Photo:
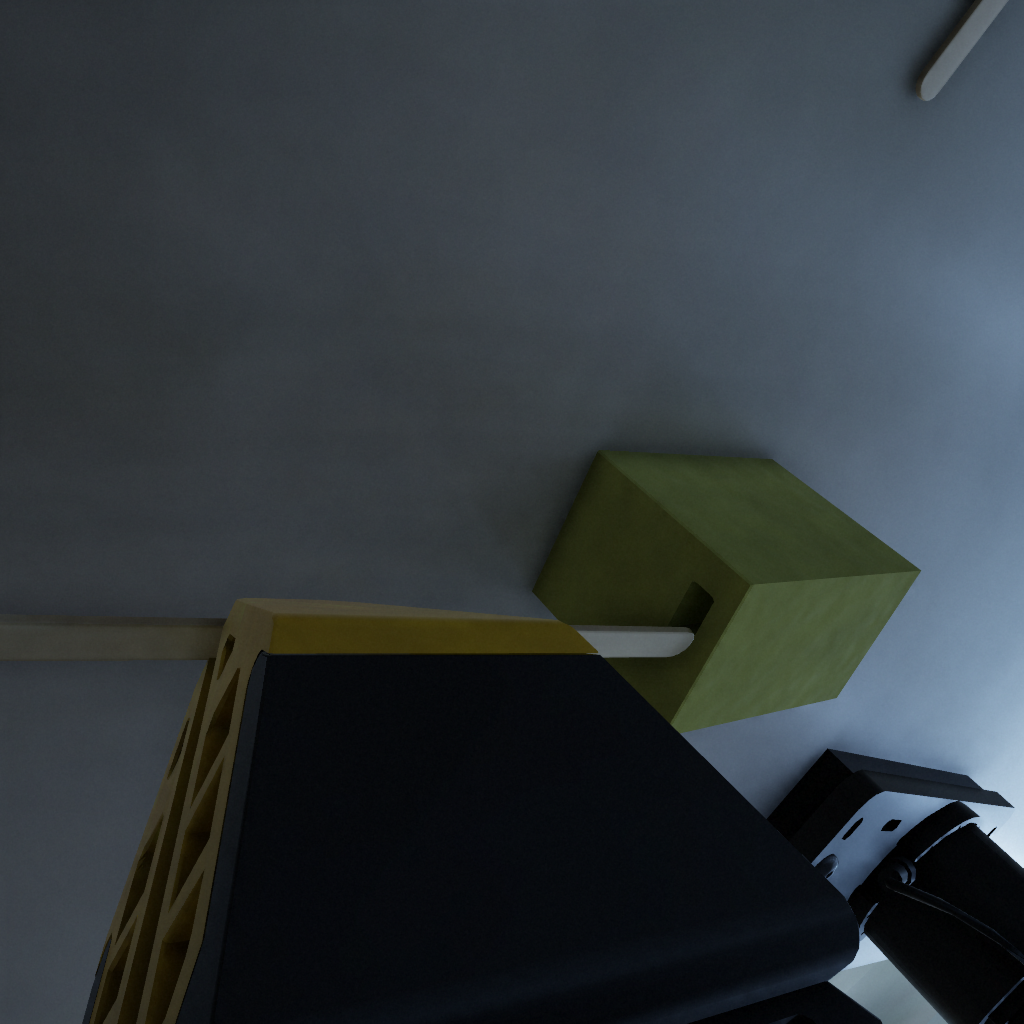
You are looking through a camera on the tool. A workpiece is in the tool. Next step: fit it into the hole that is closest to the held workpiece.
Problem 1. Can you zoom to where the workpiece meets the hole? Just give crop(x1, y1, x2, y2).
crop(550, 530, 730, 710)
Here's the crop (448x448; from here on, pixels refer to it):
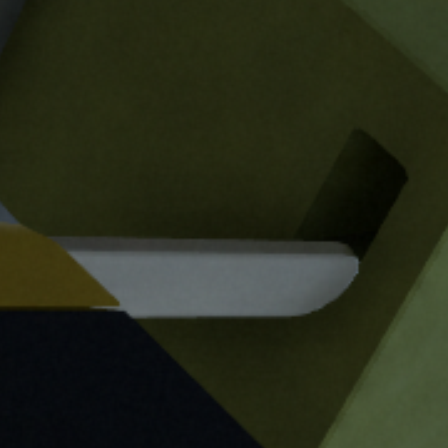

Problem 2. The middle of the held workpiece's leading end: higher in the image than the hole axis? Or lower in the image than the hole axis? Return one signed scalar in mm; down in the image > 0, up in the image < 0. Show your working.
Leading end at (345, 279), hole at (348, 210)
Gap along the axis ≈ 1.2 mm
Pushed straight in, it lands at (356, 277)
Its miss has a component of 67.7 px down in the image
Scale that way ≈ 14.93 px/mm
Offset = 67.7 / 14.93 = 4.5 mm
=> +4.5

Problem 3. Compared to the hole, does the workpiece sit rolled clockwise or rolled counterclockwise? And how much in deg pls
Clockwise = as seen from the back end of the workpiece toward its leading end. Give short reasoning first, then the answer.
Across its leading end, its midline runs from (340, 272) to (349, 287)
Matched to the hole, that would run from (339, 273) to (350, 285)
So it's rolled about 10° clockwise
=> Clockwise, 10 deg

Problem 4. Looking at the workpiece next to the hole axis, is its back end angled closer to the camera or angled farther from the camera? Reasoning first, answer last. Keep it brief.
If it were straight, the workpiece would be seen about 40° from end-on
It's seen about 43° from end-on
Its back end leans 43 - 40 = 3° farther from the camera, so its leading end points closer to the camera
=> Farther

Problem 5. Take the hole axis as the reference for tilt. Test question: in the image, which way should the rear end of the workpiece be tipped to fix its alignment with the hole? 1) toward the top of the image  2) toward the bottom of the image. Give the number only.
2

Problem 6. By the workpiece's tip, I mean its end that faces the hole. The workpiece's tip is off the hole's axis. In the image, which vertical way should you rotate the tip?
Up

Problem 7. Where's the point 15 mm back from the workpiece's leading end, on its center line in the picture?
(181, 278)

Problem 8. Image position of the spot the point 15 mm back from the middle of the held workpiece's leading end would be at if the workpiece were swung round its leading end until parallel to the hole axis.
(193, 300)

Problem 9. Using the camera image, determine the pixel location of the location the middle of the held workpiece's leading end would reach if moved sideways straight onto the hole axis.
(337, 212)
